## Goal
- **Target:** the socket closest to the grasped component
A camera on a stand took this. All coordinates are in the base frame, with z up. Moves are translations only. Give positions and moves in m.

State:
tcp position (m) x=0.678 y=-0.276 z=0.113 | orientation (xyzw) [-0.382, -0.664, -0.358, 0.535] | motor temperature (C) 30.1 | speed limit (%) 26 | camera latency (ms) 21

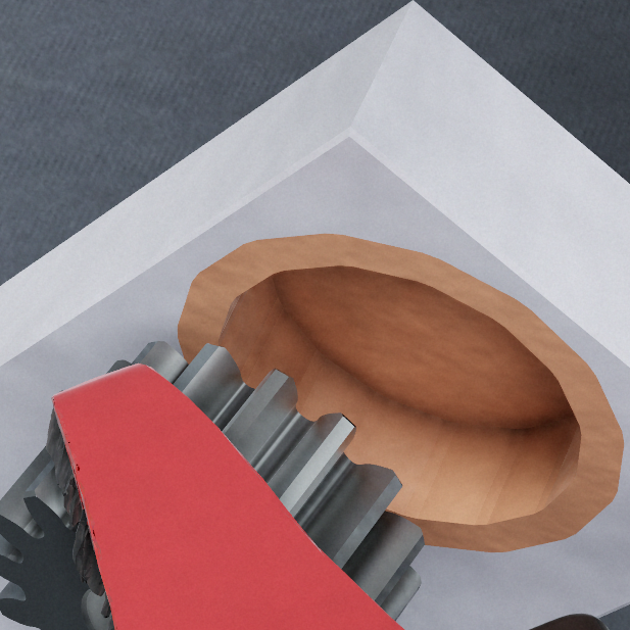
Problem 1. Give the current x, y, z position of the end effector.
x=0.678 y=-0.276 z=0.113

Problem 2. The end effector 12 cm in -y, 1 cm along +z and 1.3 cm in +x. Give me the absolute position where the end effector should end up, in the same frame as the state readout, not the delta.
x=0.691 y=-0.396 z=0.123
